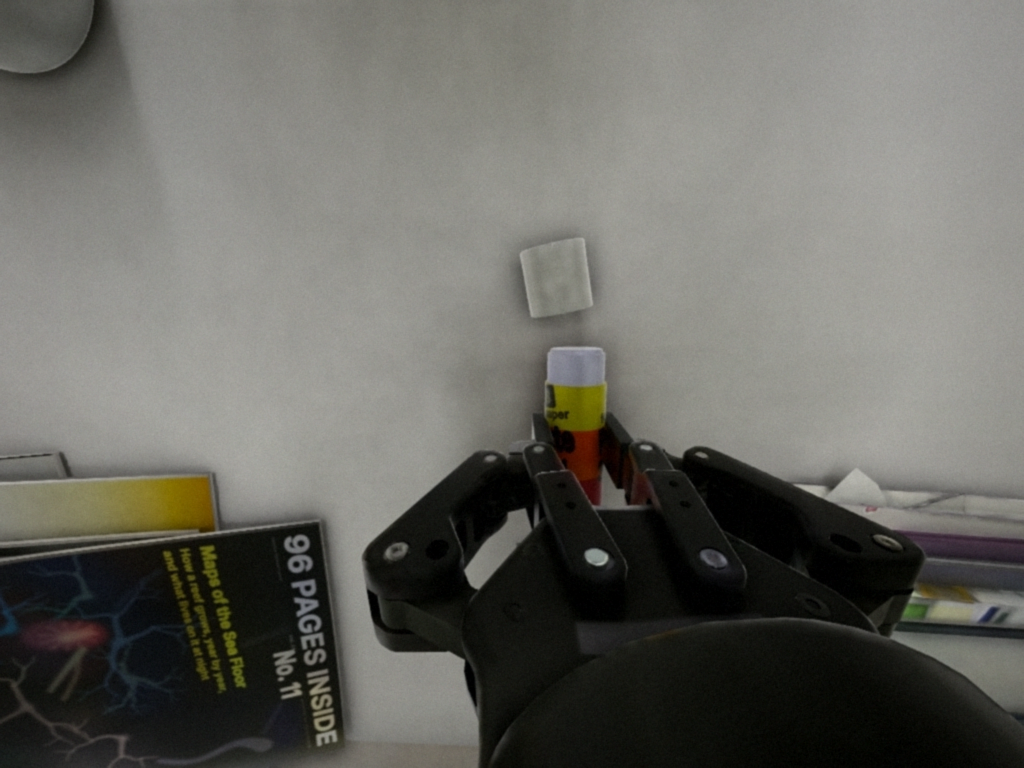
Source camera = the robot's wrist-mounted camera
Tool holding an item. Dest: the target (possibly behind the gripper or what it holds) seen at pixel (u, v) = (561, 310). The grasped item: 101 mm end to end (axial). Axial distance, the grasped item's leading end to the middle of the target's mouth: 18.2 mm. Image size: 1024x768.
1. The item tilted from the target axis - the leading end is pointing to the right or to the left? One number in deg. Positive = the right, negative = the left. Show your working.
Leading end at (576, 348)
50 mm back along its center line: (573, 448)
If it were straight, that would be at (590, 442)
The difference has a component of 16.8 px to the left
At about 2.0 px/mm, that's 16.8 / 2.0 = 8.4 mm
Its tail end leans asin(8.4 / 50) = 10° that way, so its leading end points to the right
=> 10
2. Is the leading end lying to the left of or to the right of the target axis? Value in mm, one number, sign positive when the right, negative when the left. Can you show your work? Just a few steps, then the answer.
Leading end at (576, 348), target at (561, 310)
Gap along the axis ≈ 18.2 mm
Pushed straight in, it lands at (570, 309)
Its miss has a component of 9.1 px to the right
Scale that way ≈ 2.19 px/mm
Offset = 9.1 / 2.19 = 4.2 mm
=> 4.2
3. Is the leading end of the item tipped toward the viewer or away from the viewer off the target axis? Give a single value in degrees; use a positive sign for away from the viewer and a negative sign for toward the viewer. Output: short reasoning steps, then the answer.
Leading end at (576, 348)
50 mm back along its center line: (573, 448)
If it were straight, that would be at (590, 442)
The difference has a component of 6.1 px toward the viewer
At about 0.96 px/mm, that's 6.1 / 0.96 = 6.4 mm
Its tail end leans asin(6.4 / 50) = 7° that way, so its leading end points away from the viewer
=> 7
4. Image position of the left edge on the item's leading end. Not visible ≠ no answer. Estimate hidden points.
(550, 348)
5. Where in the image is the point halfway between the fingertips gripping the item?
(570, 428)
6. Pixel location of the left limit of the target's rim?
(533, 316)
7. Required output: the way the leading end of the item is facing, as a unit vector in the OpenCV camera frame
[-0.01, -0.98, -0.18]
